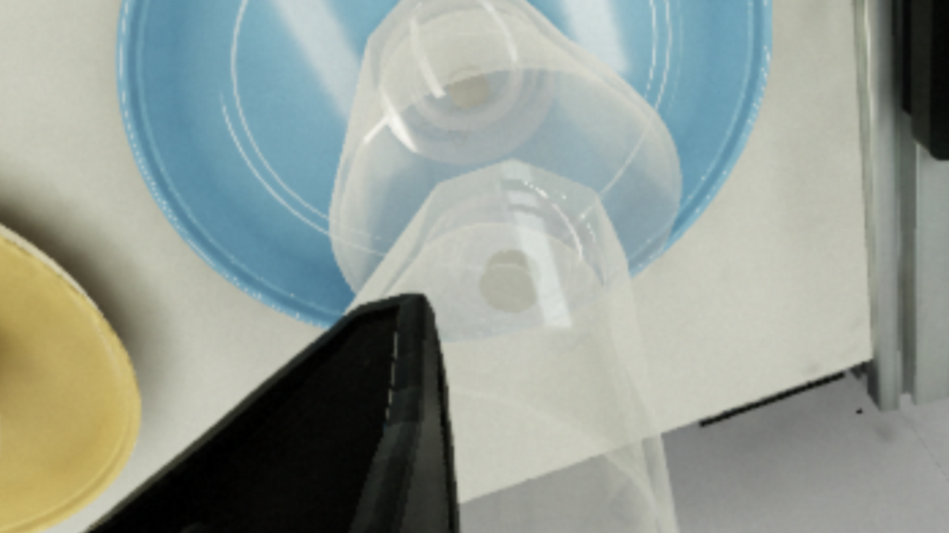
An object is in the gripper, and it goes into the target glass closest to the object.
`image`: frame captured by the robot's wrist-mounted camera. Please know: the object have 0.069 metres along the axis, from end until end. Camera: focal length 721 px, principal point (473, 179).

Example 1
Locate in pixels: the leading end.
(518, 248)
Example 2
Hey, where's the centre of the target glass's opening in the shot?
(510, 223)
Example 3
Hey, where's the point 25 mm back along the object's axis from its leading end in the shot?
(500, 325)
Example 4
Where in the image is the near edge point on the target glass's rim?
(464, 78)
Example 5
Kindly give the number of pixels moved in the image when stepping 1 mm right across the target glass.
4.4
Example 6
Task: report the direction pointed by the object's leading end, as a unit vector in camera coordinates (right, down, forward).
[0.19, -0.52, 0.84]
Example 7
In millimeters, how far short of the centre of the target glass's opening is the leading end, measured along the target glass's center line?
8 mm
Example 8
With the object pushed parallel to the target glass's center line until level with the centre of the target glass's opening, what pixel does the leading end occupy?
(511, 226)
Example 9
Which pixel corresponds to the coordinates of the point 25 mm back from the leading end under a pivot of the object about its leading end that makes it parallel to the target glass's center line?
(544, 330)
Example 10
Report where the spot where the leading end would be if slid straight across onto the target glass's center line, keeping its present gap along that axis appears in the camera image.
(517, 245)
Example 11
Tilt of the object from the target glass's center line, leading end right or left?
right
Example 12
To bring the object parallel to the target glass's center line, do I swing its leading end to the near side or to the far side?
near side
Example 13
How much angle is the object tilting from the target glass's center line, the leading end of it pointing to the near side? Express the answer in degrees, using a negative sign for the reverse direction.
-8
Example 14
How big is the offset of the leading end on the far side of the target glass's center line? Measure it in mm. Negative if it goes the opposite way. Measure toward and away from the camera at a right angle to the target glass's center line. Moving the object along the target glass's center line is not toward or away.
+1
